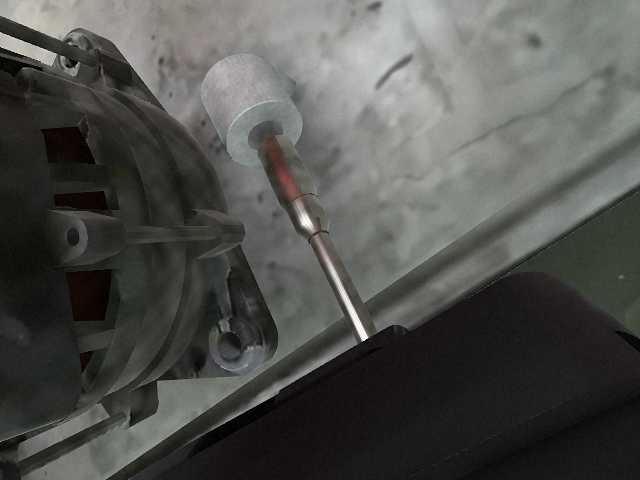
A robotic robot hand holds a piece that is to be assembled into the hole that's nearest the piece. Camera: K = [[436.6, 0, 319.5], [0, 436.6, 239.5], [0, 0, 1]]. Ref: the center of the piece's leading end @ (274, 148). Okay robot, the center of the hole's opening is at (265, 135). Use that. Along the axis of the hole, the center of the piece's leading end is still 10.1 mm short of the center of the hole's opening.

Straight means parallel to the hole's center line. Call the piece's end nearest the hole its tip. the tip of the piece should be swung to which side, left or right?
left
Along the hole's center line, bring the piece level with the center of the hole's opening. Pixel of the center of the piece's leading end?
(264, 131)
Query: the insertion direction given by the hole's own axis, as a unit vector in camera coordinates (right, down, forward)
[-0.44, -0.77, 0.47]
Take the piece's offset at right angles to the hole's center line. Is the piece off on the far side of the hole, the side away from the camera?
No
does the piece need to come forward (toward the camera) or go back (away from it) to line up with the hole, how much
back, 2.4 mm
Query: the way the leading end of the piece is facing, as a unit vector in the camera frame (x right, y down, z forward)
[-0.39, -0.79, 0.47]
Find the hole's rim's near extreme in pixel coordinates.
(258, 123)
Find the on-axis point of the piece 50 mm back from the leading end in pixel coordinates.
(323, 248)
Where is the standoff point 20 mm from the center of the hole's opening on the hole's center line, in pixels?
(284, 169)
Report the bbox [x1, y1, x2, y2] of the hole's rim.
[247, 120, 283, 150]
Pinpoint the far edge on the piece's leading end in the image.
(280, 158)
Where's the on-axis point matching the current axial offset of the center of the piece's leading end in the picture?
(275, 152)
